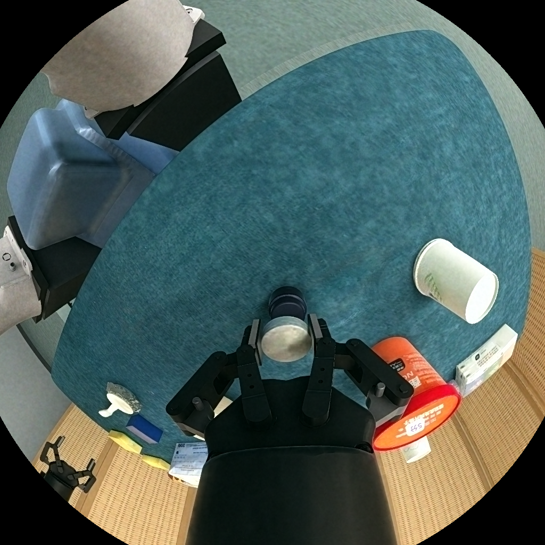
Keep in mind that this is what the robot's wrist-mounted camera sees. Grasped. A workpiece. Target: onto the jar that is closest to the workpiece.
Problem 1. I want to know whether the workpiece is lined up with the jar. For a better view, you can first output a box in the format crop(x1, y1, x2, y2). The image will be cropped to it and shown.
crop(240, 260, 350, 370)
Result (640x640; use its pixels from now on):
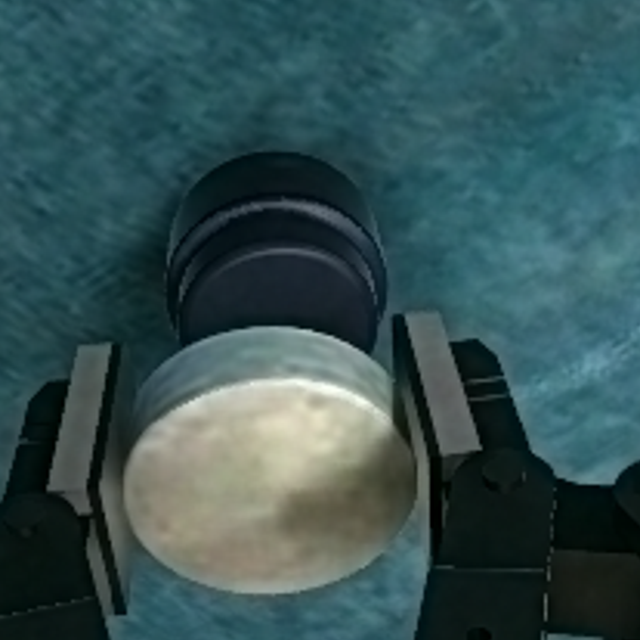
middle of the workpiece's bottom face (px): (267, 437)
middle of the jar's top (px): (278, 333)
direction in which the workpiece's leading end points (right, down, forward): [0.02, -0.41, 0.91]
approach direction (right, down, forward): [0.04, -0.35, 0.93]
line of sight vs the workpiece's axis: 41°
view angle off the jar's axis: 33°
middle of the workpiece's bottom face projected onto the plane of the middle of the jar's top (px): (263, 306)
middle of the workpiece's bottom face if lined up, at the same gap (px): (284, 467)
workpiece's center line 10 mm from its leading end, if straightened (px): (268, 482)
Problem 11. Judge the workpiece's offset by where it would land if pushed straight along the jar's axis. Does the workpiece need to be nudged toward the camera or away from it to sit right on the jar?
Away from it
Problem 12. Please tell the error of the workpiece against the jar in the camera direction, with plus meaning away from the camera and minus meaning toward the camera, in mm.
-6 mm
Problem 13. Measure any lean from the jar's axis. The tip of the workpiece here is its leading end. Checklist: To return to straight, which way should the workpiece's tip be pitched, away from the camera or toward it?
The tip should be pitched 3° away from the camera.
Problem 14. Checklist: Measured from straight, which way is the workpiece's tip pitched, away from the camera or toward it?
The tip is pitched 3° toward the camera.
